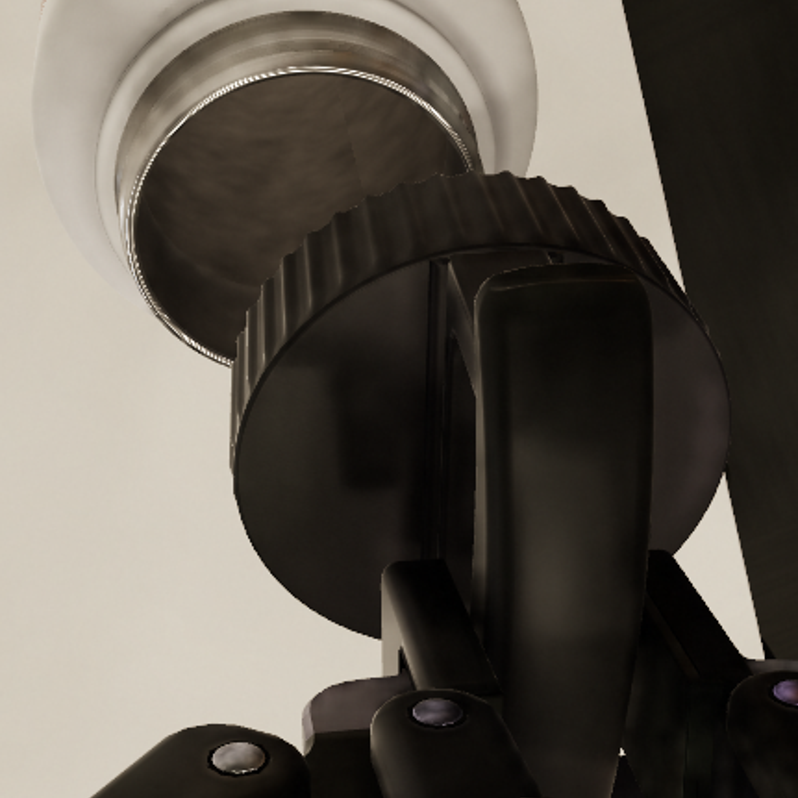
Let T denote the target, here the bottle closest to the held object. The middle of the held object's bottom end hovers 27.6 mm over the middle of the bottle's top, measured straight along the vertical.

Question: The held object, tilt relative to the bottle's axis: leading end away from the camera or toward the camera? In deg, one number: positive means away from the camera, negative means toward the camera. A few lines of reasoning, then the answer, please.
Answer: If it were straight, the held object would be seen about 38° from end-on
It's seen about 35° from end-on
Its tail end leans 38 - 35 = 3° toward the camera, so its leading end points away from the camera
Final answer: +3
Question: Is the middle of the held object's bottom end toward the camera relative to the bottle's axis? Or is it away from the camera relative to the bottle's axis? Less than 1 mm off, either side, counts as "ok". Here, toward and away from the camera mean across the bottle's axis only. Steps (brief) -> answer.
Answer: Leading end at (458, 380), bottle at (306, 235)
Gap along the axis ≈ 27.6 mm
Pushed straight on, it lands at (429, 279)
Its miss has a component of 72.2 px away from the camera
Scale that way ≈ 5.27 px/mm
Offset = 72.2 / 5.27 = 13.7 mm
Final answer: away
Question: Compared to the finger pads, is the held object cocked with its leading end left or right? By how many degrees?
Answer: 2° left
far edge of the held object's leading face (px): (491, 548)
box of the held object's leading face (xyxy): [230, 168, 683, 553]
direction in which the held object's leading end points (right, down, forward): [-0.07, -0.60, 0.79]
